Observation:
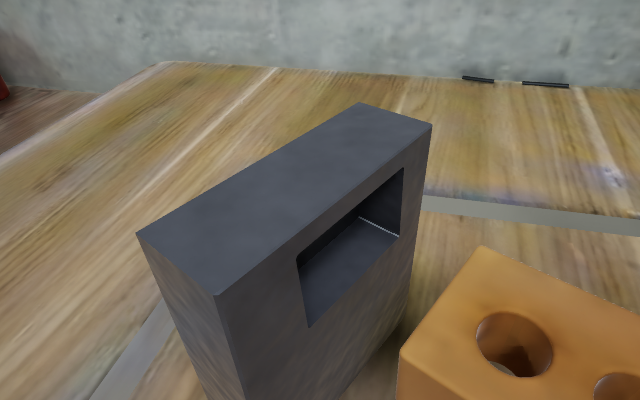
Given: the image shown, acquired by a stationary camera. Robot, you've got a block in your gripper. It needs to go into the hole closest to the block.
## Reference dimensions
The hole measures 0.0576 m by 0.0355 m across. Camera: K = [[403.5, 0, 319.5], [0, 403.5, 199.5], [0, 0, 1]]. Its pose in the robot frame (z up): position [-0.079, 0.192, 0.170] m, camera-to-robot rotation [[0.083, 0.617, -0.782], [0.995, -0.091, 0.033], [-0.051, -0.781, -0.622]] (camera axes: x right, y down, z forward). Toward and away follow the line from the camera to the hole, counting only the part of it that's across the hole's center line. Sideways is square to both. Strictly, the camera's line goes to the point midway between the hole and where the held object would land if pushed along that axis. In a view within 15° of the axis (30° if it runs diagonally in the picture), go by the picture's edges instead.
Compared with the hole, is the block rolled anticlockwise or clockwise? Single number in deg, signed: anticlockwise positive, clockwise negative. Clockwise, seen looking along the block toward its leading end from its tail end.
1.1
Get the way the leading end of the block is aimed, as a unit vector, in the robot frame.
[-0.71, -0.70, 0.01]
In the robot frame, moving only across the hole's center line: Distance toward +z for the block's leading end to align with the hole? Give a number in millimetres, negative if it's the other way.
13.5
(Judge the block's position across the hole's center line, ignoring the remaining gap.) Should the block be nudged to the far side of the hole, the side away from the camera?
No
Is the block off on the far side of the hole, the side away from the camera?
Yes
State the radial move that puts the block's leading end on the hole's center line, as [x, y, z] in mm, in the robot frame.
[-0.1, 0.1, 13.5]
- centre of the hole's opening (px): (358, 244)
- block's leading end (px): (437, 318)
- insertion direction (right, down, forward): [-0.76, -0.37, 0.53]
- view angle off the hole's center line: 65.6 degrees
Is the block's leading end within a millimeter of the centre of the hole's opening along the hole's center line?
no
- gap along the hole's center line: 31.3 mm
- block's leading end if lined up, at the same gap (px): (443, 290)
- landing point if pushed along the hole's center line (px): (357, 271)
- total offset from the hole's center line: 13.5 mm
